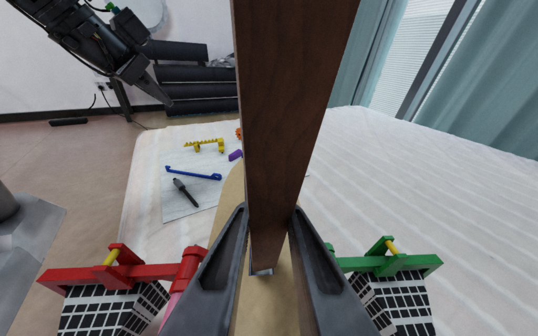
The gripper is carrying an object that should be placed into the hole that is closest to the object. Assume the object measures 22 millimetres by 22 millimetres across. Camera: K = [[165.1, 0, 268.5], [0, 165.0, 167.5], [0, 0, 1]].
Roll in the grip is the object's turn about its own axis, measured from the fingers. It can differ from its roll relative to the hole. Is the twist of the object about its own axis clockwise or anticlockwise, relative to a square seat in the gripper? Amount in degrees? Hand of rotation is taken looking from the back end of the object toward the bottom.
12° anticlockwise

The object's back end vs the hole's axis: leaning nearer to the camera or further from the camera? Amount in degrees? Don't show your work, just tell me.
11° nearer

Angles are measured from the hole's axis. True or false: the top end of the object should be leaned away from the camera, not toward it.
True

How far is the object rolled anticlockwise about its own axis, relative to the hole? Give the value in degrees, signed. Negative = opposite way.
+8

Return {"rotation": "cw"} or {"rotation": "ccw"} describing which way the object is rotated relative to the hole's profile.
{"rotation": "ccw"}

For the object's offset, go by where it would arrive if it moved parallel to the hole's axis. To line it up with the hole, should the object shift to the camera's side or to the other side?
the other side
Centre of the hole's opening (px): [261, 258]
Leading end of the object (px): [262, 257]
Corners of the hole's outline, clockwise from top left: [249, 244], [271, 243], [273, 274], [248, 275]
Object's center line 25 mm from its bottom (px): [263, 249]
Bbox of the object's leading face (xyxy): [250, 244, 275, 272]
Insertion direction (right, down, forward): [-0.06, 0.82, 0.57]
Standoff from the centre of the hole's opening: 8 mm
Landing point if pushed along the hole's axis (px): [262, 261]
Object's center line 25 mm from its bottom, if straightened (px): [263, 243]
